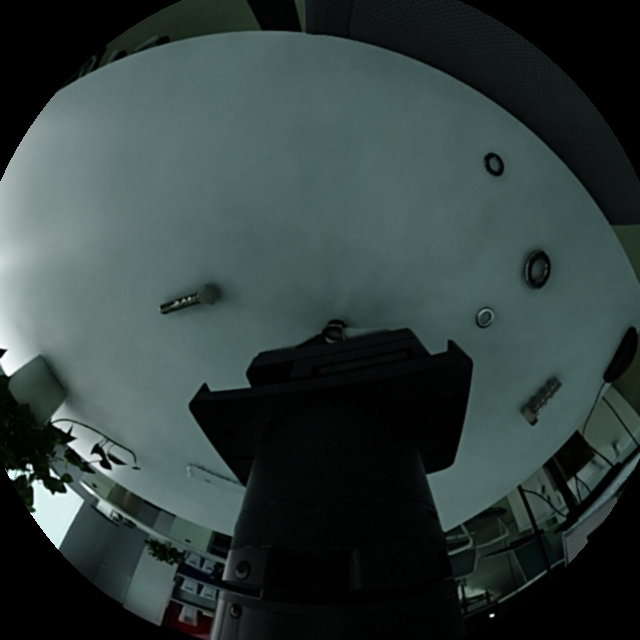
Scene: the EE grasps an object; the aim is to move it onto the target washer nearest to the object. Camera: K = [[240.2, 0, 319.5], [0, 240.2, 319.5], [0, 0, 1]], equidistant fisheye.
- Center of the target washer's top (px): (336, 331)
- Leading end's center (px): (332, 336)
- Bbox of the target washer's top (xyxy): [323, 319, 348, 341]
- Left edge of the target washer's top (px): (323, 330)
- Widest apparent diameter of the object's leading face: 27 px
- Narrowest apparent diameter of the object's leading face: 24 px
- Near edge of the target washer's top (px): (336, 319)
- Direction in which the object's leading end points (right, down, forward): [0.02, -0.41, 0.91]
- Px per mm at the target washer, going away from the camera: 1.1
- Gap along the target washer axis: 14.3 mm
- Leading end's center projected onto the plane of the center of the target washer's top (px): (333, 327)
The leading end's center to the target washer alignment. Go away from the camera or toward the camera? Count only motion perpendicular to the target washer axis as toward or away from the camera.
Away
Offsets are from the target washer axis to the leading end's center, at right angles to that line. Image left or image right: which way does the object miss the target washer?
Image left
